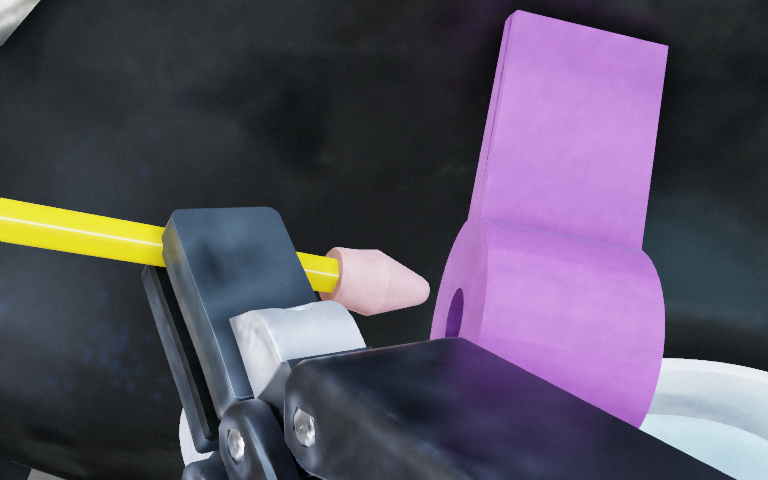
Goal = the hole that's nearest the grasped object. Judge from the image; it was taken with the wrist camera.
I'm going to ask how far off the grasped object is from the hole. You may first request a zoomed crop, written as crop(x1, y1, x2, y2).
crop(270, 170, 530, 430)
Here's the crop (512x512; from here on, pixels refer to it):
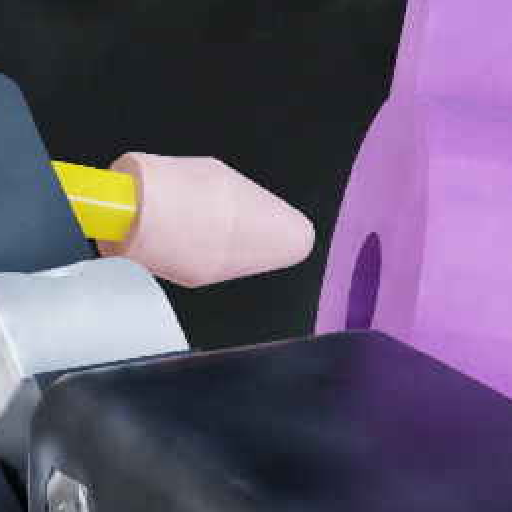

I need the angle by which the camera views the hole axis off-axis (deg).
77°

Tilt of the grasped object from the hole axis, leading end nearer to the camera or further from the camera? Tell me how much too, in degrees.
Further, 22°

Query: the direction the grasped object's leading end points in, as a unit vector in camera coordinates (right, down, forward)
[0.86, 0.17, 0.48]

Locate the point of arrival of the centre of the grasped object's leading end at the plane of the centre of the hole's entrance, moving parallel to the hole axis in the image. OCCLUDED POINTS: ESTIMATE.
[389, 255]

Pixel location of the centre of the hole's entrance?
[362, 295]

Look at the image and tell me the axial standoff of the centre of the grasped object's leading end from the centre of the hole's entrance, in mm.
10 mm

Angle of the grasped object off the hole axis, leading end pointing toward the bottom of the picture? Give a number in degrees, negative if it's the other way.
-1

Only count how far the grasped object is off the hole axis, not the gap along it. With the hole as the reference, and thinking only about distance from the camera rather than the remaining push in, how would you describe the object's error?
Closer to the camera than the target

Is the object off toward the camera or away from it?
toward

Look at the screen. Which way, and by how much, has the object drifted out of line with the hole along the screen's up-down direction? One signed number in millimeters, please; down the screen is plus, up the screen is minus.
-5 mm

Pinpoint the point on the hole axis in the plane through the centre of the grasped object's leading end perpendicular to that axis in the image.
[279, 279]

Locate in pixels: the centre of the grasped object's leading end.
[301, 239]
